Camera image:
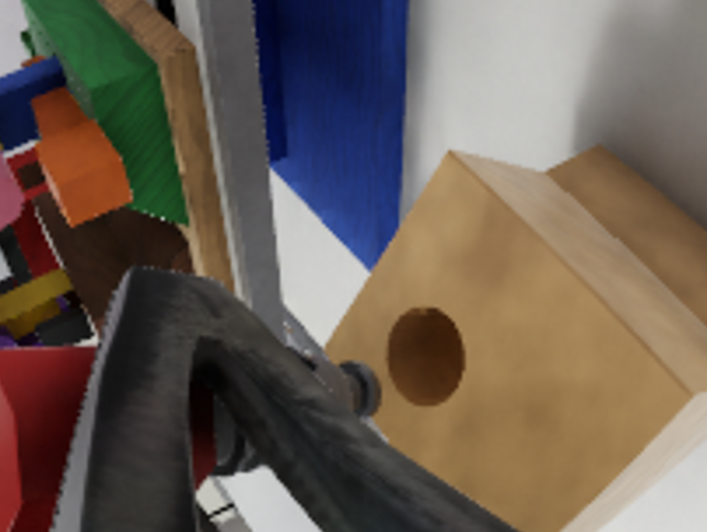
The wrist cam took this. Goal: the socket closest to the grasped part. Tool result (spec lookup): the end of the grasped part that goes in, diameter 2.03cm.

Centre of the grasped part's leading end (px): (358, 391)
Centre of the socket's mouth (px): (424, 356)
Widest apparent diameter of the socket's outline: 102 px
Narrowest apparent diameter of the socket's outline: 77 px
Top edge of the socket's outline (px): (418, 306)
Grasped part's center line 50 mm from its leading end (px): (147, 424)
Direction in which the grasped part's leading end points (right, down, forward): [0.70, 0.02, 0.71]
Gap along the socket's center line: 17 mm
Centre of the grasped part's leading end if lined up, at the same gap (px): (367, 361)
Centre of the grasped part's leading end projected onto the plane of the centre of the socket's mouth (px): (415, 383)
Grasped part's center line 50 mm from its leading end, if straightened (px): (126, 415)
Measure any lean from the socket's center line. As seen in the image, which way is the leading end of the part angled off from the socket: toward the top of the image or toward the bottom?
top
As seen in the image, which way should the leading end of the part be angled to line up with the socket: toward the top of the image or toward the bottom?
bottom
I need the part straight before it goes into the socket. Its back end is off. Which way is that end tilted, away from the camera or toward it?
Toward the camera.
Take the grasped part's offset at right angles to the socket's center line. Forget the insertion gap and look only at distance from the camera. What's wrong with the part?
Too far from the camera.
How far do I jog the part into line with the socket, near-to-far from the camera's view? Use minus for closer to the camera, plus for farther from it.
-3 mm
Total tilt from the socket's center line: 7°
